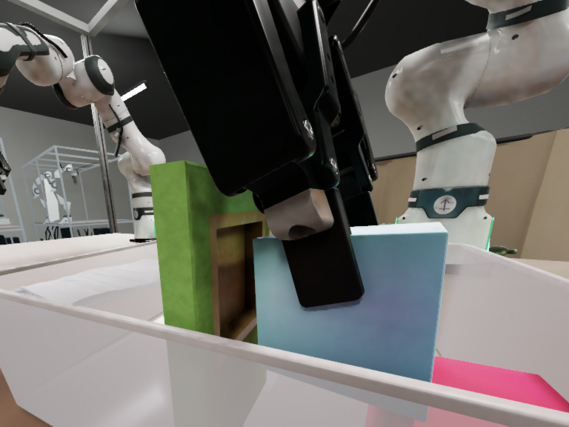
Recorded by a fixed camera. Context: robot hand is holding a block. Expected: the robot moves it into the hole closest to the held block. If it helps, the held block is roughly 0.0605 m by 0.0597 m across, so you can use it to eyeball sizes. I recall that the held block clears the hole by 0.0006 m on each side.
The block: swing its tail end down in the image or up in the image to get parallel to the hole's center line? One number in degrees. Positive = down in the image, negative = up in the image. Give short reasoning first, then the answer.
Leading end at [283, 290]
50 mm back along its center line: [399, 302]
If it were straight, that would be at [398, 304]
The difference has a component of 1.6 px up in the image
At about 2.37 px/mm, that's 1.6 / 2.37 = 0.7 mm
Its tail end leans asin(0.7 / 50) = 1° that way, so its leading end points down in the image
=> 1

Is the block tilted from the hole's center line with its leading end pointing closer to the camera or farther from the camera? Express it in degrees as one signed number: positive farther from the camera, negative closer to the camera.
11

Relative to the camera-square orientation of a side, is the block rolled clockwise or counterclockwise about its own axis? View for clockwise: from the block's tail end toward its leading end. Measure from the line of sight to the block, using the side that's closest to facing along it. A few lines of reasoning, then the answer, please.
Across its leading end, its midline runs from [282, 232] to [284, 342]
Square to the camera, that would run from [289, 234] to [277, 346]
So it's rolled about 17° counterclockwise
=> counterclockwise
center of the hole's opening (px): [244, 279]
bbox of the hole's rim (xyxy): [216, 220, 262, 354]
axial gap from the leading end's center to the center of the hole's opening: 22.0 mm
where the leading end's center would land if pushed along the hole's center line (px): [245, 285]
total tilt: 11°
